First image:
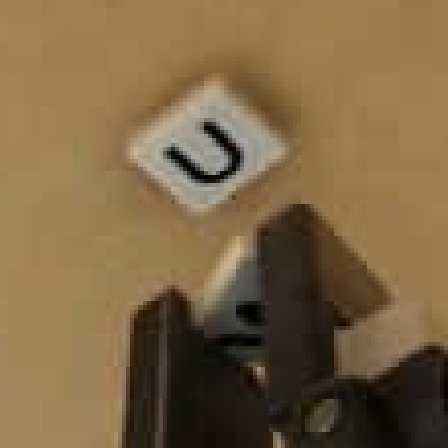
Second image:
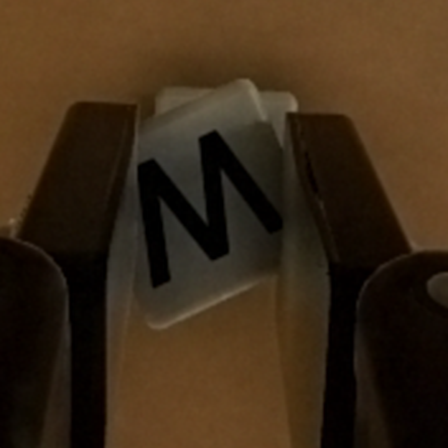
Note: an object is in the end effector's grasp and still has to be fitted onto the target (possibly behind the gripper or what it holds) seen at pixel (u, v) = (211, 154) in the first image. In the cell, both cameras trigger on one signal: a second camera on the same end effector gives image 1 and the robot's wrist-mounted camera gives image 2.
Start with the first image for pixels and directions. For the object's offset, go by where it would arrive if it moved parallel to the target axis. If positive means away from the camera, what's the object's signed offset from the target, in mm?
-1.5 mm
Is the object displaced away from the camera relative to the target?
No
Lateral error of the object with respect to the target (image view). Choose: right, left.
Right
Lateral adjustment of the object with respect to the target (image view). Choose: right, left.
Left
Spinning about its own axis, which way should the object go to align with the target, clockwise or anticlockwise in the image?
It should go clockwise.
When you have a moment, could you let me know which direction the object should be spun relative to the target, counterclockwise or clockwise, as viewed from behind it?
Clockwise
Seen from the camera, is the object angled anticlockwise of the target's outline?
Yes
